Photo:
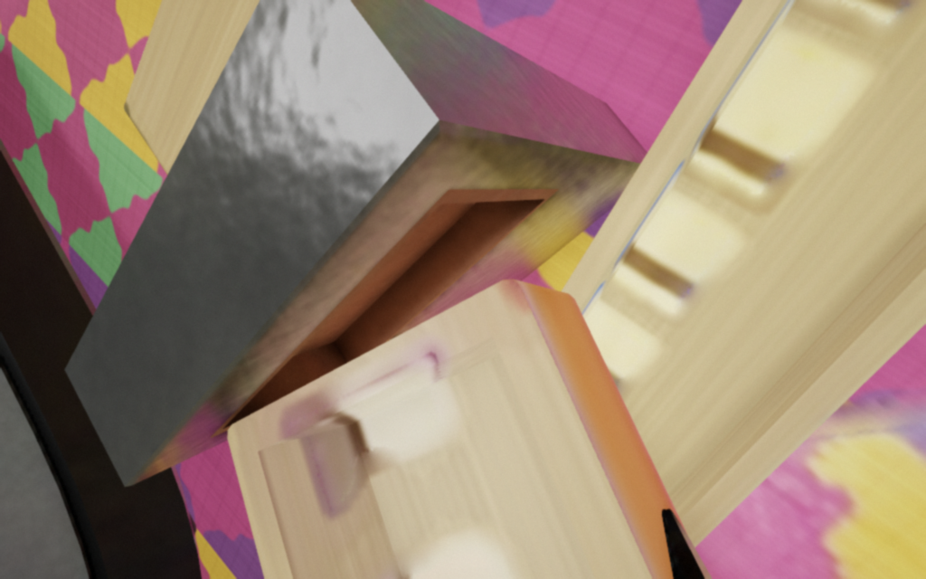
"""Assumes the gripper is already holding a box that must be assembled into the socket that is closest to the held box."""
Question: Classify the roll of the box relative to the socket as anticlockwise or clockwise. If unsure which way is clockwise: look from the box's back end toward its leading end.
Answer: Clockwise
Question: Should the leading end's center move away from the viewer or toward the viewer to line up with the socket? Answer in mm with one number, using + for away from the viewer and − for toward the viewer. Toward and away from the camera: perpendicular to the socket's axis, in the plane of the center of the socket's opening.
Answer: -3
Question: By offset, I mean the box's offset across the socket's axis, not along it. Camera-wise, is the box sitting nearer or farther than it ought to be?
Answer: farther
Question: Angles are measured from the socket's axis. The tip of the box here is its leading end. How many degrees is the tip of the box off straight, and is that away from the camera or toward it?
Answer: 3°, away from the camera
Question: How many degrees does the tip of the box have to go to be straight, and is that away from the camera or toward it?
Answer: 3°, toward the camera
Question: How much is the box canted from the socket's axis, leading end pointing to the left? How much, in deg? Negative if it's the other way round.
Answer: -13
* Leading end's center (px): (403, 356)
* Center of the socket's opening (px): (381, 315)
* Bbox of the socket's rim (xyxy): [222, 199, 545, 429]
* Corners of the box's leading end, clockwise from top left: (224, 427), (512, 274), (569, 290), (340, 403)
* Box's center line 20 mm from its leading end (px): (434, 441)
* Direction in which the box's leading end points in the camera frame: [-0.37, -0.89, 0.25]
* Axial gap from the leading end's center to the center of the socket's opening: 10 mm
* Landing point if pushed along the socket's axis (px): (379, 320)
